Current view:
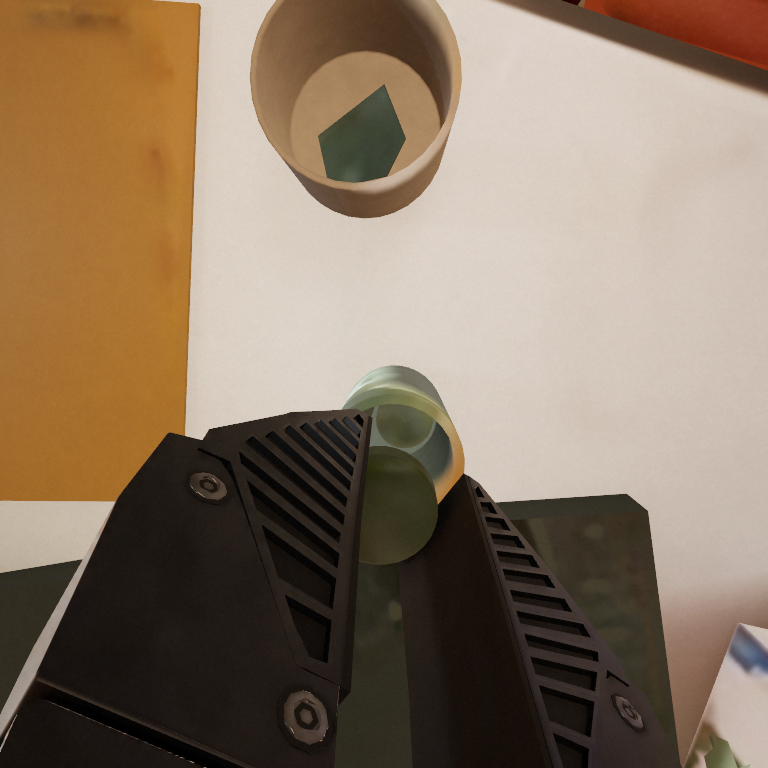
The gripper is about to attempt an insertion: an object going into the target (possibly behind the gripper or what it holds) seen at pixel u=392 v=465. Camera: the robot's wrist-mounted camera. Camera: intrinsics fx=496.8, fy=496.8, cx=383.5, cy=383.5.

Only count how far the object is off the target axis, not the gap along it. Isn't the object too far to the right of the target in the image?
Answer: No
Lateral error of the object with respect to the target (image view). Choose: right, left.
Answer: Left
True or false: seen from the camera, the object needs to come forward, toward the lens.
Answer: True
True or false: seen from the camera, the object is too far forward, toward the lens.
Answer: False
